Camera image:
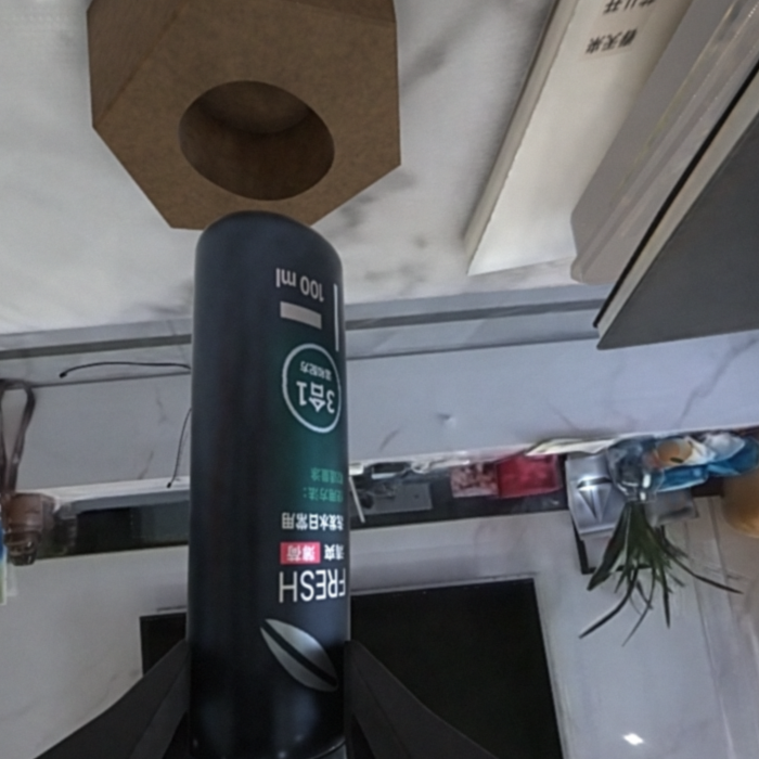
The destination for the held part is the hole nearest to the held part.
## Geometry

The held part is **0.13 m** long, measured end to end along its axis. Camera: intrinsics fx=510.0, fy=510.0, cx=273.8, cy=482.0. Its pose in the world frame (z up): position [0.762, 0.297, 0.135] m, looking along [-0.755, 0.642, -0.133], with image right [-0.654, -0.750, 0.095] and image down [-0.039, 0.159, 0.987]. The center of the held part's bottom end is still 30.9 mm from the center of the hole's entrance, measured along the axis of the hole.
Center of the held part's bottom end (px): [271, 248]
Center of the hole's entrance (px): [259, 149]
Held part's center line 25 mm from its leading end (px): [271, 348]
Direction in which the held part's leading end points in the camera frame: [0.00, -0.99, 0.12]
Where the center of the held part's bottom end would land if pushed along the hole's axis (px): [259, 133]
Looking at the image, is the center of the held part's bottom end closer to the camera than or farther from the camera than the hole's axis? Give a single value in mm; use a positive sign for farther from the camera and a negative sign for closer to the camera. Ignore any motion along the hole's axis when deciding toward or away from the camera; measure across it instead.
-5.1
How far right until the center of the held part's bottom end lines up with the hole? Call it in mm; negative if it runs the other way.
-0.4
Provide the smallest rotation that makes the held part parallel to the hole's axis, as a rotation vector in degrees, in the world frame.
[5, -3, 0]
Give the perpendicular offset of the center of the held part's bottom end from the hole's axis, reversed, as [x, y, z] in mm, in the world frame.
[-3.7, 3.5, 0.0]
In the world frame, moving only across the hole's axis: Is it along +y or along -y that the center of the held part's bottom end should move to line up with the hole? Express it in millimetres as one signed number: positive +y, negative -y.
3.5
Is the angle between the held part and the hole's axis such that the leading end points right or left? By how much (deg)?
5 deg right
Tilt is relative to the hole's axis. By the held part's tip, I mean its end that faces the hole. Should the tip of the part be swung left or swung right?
It should be swung left.
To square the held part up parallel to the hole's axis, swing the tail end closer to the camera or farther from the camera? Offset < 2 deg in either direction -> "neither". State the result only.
neither
